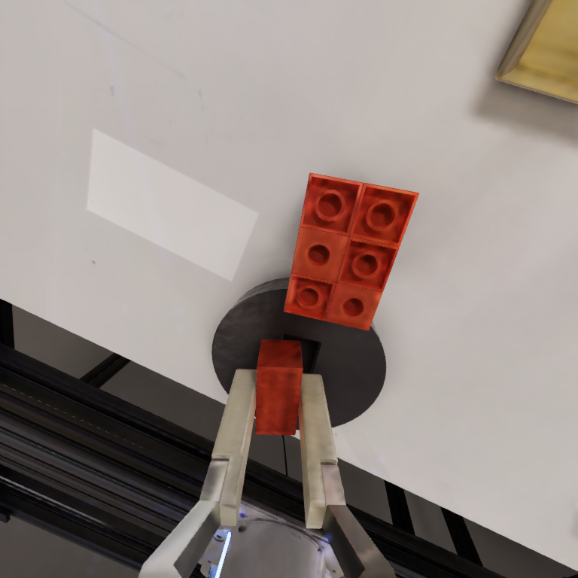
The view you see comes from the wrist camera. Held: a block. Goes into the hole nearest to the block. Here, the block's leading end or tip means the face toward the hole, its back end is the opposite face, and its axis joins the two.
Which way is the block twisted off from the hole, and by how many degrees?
Counterclockwise, 6°

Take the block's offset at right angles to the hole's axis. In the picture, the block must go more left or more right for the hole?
More right

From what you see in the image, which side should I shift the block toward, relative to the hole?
The right

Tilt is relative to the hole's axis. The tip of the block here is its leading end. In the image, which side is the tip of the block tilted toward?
Left

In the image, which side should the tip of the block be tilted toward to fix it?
Right

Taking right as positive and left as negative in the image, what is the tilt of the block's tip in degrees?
-9°
